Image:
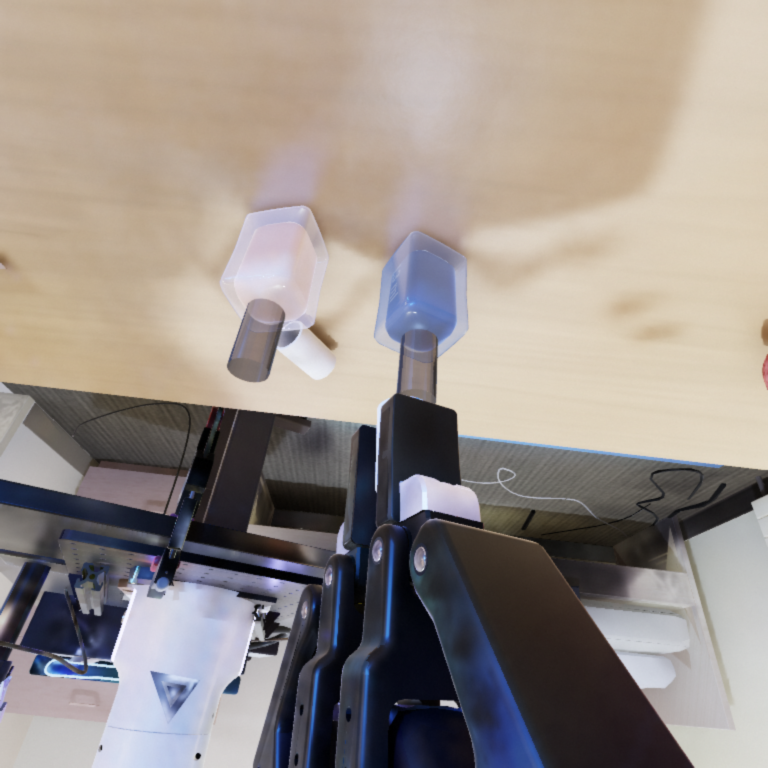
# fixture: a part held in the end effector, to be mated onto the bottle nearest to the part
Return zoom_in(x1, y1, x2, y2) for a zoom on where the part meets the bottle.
zoom_in(350, 360, 470, 480)
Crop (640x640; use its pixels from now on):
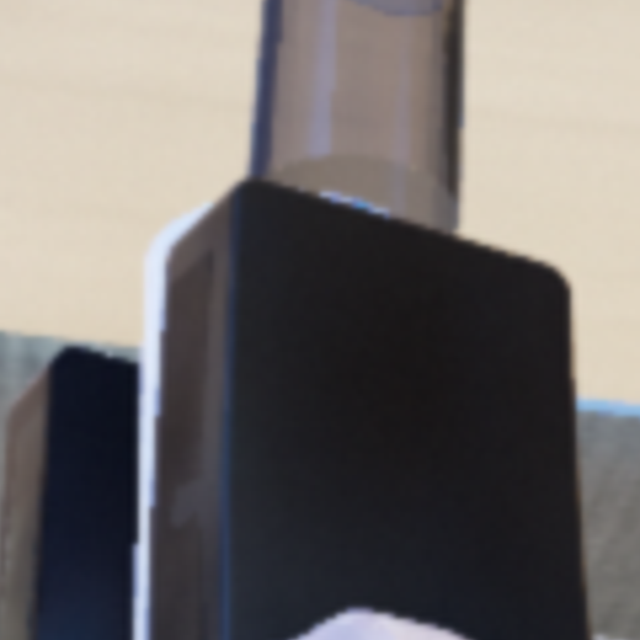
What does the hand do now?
Tilt the part's rear end 3° left, pivoting on its leading end. Shift the part 3.7 mm right. Then guide it straight on.
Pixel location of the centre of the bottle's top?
(352, 214)
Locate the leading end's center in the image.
(288, 267)
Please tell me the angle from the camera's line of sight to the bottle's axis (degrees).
57°
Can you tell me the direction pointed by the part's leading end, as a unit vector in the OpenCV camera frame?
[0.03, -0.82, 0.57]
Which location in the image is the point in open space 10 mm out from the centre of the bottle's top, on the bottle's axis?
(344, 358)
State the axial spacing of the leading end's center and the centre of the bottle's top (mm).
3.8 mm
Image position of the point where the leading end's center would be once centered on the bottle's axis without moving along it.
(349, 268)
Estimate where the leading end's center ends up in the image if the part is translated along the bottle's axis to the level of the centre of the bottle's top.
(291, 213)
